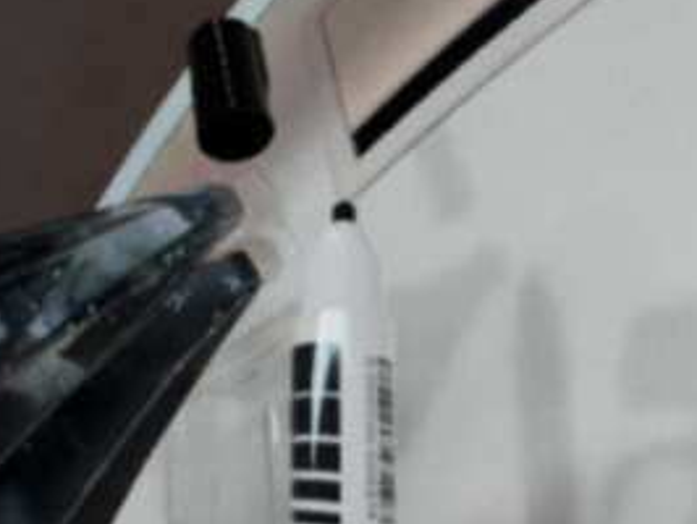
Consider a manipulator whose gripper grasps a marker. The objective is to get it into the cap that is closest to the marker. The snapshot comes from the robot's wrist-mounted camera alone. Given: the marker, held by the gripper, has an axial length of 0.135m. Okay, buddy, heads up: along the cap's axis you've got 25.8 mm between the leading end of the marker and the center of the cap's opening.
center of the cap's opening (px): (236, 135)
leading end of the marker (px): (344, 199)
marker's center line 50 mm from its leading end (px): (344, 498)
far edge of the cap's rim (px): (242, 159)
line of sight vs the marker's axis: 58°
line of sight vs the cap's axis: 43°
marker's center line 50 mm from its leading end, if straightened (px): (419, 475)
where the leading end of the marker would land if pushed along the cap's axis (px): (317, 101)
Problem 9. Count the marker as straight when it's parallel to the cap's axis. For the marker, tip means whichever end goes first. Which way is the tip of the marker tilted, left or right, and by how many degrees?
Right, 13 degrees
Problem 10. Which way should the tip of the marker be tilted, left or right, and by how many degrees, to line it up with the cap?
Left, 13 degrees
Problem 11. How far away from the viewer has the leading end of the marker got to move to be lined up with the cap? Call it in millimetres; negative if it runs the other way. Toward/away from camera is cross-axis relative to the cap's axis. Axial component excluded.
4
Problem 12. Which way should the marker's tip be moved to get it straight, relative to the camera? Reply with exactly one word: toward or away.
away
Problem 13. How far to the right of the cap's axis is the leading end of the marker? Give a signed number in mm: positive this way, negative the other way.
16
